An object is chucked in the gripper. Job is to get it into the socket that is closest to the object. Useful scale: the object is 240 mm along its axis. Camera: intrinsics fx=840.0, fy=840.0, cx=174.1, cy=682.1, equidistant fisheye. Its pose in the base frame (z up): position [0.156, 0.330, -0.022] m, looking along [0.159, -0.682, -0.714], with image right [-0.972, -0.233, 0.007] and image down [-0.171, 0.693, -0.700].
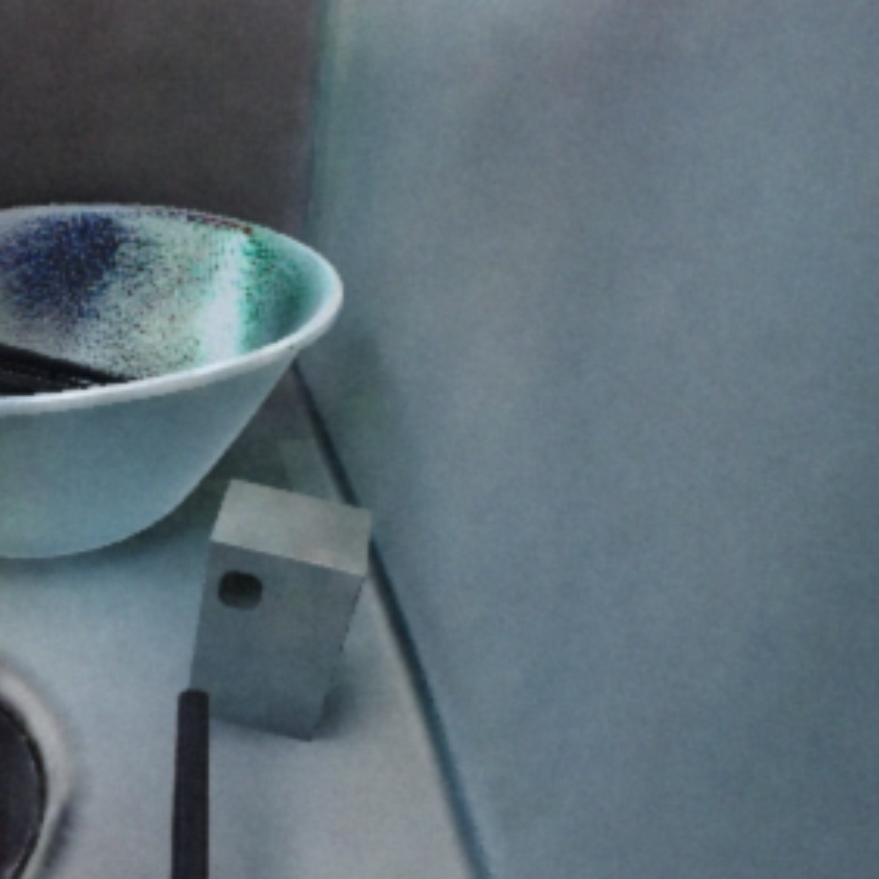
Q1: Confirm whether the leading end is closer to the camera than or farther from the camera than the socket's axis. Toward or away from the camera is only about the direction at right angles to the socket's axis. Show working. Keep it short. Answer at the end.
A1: Leading end at (193, 697), socket at (240, 591)
Gap along the axis ≈ 27.3 mm
Pushed straight in, it lands at (217, 618)
Its miss has a component of 32.3 px farther from the camera
Scale that way ≈ 3.17 px/mm
Offset = 32.3 / 3.17 = 10.2 mm
Final answer: farther
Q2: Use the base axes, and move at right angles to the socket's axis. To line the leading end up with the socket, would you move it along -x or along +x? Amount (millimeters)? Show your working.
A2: Move right ≈ 3.3 mm, along [-0.99, 0.00, -0.17]
Move farther from the camera ≈ -10.2 mm, along [0.17, 0.00, -0.99]
x: 3.3 × -0.99 + -10.2 × 0.17 = -5.0 mm
Final answer: 5.0 mm -x
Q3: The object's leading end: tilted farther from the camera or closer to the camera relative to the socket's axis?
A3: closer
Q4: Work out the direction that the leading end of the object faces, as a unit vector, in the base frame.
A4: [0.21, -0.97, 0.14]
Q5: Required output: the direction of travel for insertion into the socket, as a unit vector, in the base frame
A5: [0.00, -1.00, 0.00]
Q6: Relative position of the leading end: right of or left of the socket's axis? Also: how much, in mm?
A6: 3.3 mm left
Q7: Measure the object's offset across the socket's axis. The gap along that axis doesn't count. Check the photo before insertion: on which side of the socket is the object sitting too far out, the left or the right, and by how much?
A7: The left, 3.3 mm
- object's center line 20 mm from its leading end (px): (192, 776)
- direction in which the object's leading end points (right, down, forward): [0.02, -0.80, 0.60]
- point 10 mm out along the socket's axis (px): (232, 618)
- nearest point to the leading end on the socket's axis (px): (217, 670)
